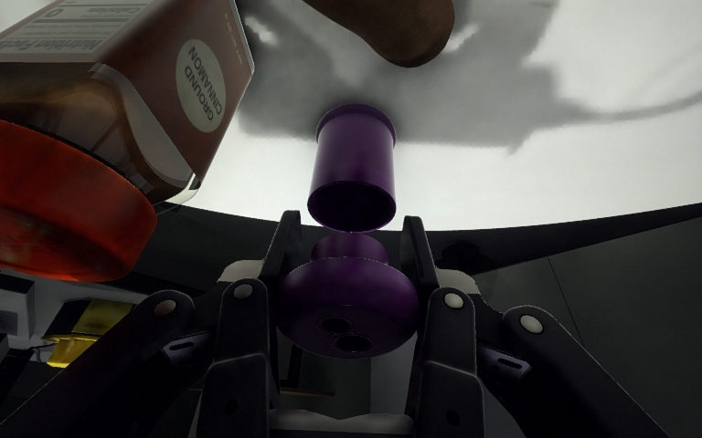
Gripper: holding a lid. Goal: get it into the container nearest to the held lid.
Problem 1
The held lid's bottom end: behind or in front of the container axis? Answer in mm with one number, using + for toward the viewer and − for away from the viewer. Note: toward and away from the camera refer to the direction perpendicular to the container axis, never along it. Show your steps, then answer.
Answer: Leading end at (349, 259), container at (351, 210)
Gap along the axis ≈ 32.0 mm
Pushed straight in, it lands at (353, 194)
Its miss has a component of 16.4 px toward the viewer
Scale that way ≈ 1.32 px/mm
Offset = 16.4 / 1.32 = 12.4 mm
Final answer: 12.4

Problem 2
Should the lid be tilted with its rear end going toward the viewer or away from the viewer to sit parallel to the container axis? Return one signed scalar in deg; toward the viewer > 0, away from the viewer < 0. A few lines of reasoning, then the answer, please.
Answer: If it were straight, the lid would be seen about 64° from end-on
It's seen about 51° from end-on
Its rear end leans 64 - 51 = 13° toward the viewer, so its leading end points away from the viewer
Final answer: -13

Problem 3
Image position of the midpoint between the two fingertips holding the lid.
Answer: (351, 229)

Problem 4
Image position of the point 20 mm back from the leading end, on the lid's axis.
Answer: (347, 306)

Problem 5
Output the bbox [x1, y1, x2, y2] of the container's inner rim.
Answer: [310, 182, 392, 232]

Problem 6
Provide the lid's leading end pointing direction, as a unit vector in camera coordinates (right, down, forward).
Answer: [0.03, -0.68, 0.74]

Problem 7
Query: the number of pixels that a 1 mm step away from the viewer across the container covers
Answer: 1.2

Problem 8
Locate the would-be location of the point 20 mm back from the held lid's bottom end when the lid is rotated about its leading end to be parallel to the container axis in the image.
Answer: (346, 312)

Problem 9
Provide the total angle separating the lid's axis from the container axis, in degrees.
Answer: 13
